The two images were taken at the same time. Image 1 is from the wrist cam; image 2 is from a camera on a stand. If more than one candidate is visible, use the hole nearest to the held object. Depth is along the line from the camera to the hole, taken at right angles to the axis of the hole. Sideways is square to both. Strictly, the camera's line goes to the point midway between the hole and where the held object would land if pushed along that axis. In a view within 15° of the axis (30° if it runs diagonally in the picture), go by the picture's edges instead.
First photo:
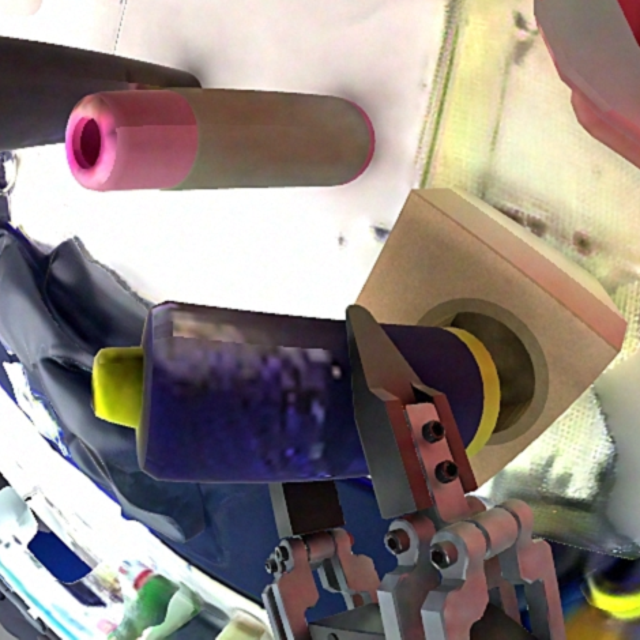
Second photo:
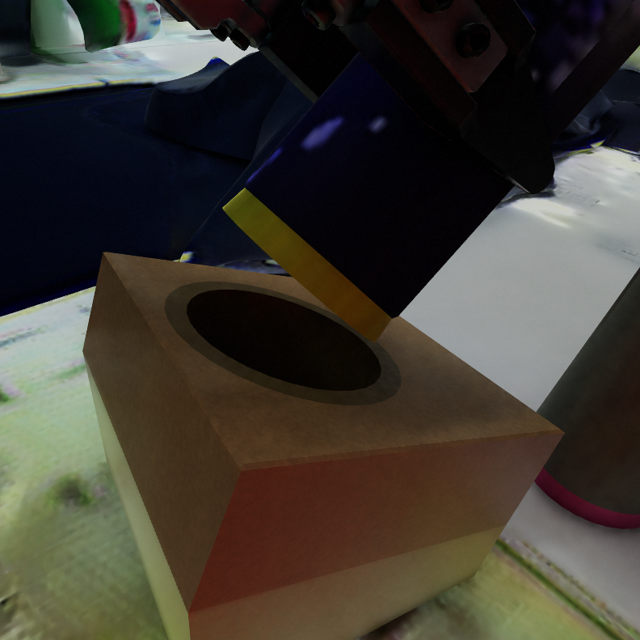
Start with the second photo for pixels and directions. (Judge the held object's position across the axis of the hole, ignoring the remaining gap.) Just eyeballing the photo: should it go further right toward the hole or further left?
It should go further right.

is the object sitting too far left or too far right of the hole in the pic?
too far left

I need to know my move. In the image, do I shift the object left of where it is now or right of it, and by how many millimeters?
Right of it, 2 mm

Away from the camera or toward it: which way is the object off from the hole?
away

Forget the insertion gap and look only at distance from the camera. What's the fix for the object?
Move it toward the camera.

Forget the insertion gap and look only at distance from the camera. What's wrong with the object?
Too far from the camera.

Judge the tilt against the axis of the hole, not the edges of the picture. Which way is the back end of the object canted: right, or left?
It's canted right.

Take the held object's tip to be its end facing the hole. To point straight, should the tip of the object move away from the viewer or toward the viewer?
away

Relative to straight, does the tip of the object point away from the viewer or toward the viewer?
toward
